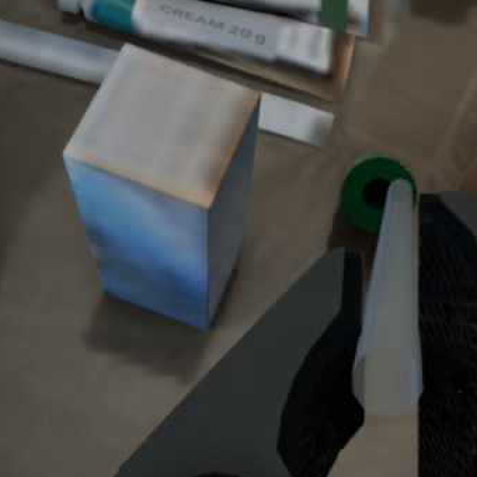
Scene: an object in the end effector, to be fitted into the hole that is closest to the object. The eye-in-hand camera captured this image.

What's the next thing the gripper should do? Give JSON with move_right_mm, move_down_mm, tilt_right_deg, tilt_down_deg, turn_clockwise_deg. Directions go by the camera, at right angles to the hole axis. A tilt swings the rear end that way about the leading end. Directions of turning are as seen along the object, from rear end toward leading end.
{"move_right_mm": -6.5, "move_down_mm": 3.4, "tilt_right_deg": 3, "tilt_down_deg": -1, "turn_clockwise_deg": 0}
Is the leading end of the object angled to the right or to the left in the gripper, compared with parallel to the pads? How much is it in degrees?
0°
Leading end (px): (400, 190)
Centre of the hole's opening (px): (379, 195)
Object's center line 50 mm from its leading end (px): (398, 210)
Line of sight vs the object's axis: 6°
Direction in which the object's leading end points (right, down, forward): [0.03, -0.06, 1.00]
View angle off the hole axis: 6°
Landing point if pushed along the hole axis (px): (397, 185)
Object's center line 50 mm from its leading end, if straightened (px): (409, 208)
